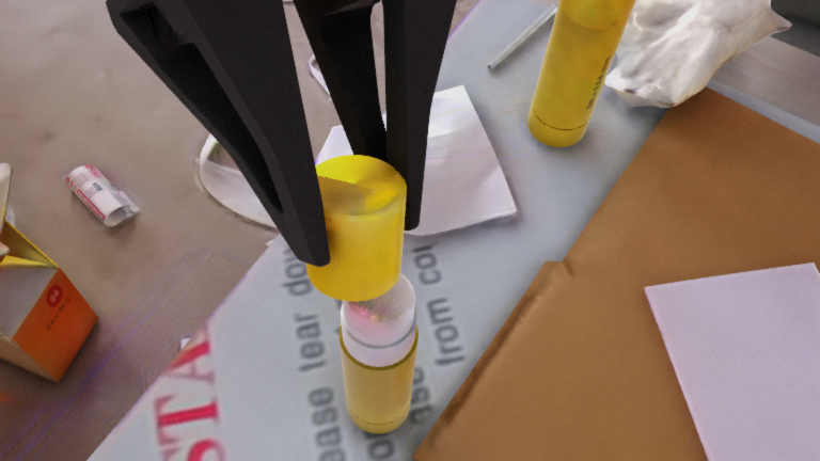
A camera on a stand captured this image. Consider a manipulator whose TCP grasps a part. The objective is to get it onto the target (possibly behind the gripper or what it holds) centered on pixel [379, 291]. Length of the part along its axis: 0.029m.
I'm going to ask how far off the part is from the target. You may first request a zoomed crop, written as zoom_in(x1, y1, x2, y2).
zoom_in(240, 130, 470, 360)
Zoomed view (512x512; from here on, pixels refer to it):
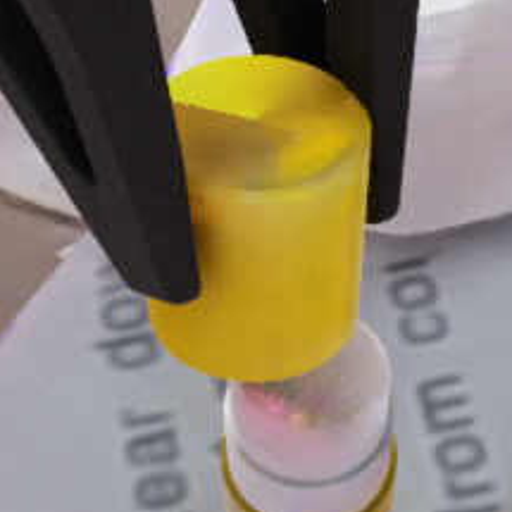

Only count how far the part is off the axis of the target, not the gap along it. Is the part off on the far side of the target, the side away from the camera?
Yes

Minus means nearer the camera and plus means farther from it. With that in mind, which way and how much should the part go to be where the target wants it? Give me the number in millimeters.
-4 mm

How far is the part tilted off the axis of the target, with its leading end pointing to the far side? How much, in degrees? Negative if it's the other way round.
-16

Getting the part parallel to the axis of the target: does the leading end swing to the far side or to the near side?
far side

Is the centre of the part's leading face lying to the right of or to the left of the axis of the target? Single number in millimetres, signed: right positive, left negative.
-7

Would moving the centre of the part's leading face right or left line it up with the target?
right
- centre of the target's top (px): [310, 359]
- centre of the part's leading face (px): [253, 303]
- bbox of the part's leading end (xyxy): [147, 232, 358, 382]
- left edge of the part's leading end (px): [147, 303]
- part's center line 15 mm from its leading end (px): [254, 213]
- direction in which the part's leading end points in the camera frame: [-0.06, 0.74, 0.68]
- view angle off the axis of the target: 27°
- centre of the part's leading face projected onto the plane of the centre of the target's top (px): [255, 331]
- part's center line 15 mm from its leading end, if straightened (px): [251, 241]
